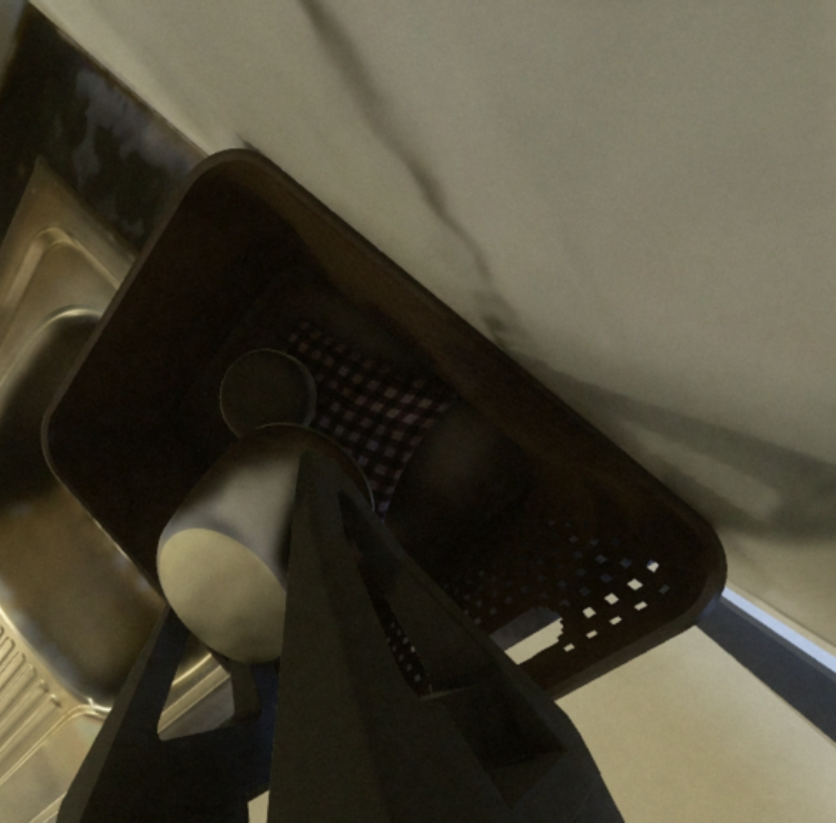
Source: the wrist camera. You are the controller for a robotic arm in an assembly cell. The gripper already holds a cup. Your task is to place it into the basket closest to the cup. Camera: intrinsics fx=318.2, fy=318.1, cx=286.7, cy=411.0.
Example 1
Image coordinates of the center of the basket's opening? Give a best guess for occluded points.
(291, 489)
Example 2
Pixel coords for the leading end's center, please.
(293, 497)
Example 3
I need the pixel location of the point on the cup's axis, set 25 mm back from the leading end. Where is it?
(266, 534)
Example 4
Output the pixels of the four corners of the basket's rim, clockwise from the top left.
(221, 132), (756, 577), (349, 791), (40, 442)
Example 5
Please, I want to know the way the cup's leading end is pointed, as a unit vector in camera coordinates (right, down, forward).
[0.39, -0.28, 0.88]
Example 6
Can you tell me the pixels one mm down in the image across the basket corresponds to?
2.2
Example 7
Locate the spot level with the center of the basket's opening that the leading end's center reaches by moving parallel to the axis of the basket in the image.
(297, 491)
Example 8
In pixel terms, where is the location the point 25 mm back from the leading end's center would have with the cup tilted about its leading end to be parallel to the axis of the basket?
(273, 525)
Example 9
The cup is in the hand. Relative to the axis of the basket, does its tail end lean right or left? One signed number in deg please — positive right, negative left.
-6
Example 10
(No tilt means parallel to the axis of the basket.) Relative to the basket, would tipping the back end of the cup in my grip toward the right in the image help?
Yes
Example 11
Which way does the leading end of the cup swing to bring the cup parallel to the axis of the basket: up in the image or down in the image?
down
